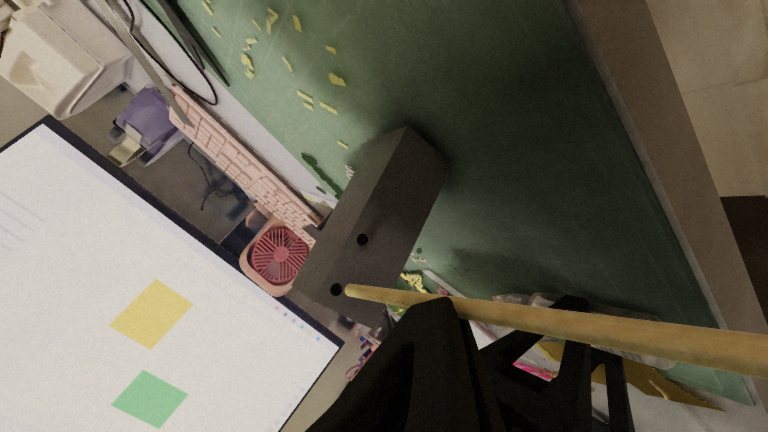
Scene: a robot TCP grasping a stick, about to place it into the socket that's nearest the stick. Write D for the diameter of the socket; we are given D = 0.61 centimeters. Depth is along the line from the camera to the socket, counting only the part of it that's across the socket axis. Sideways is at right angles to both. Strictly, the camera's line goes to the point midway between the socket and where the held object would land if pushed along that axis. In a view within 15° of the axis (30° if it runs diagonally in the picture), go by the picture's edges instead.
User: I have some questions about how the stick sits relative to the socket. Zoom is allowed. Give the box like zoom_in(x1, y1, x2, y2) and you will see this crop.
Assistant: zoom_in(300, 230, 400, 330)
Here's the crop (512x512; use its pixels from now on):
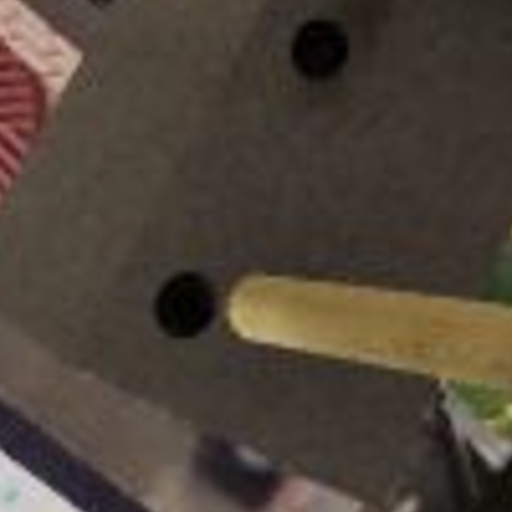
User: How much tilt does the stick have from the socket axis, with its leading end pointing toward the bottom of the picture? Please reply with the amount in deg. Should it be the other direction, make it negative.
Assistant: 7
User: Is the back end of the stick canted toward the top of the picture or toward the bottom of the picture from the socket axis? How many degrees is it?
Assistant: up, 7 deg
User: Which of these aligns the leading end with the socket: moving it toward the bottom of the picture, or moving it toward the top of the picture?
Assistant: down
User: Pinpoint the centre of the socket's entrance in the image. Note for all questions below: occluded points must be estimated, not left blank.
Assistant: (186, 305)
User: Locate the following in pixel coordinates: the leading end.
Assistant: (254, 306)
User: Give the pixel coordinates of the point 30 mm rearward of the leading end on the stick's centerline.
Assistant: (439, 336)
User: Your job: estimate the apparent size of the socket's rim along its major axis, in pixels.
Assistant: 70 px
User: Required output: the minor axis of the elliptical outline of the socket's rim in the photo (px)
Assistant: 60 px
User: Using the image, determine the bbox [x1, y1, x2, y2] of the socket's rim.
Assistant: [154, 271, 218, 338]
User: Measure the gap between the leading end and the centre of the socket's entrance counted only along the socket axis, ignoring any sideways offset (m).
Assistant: 0.014 m
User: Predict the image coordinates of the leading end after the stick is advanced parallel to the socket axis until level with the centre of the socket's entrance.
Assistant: (193, 277)
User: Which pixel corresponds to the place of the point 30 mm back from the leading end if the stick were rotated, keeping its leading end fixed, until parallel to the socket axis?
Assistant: (430, 391)
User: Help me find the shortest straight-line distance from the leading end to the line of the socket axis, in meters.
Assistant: 0.003 m
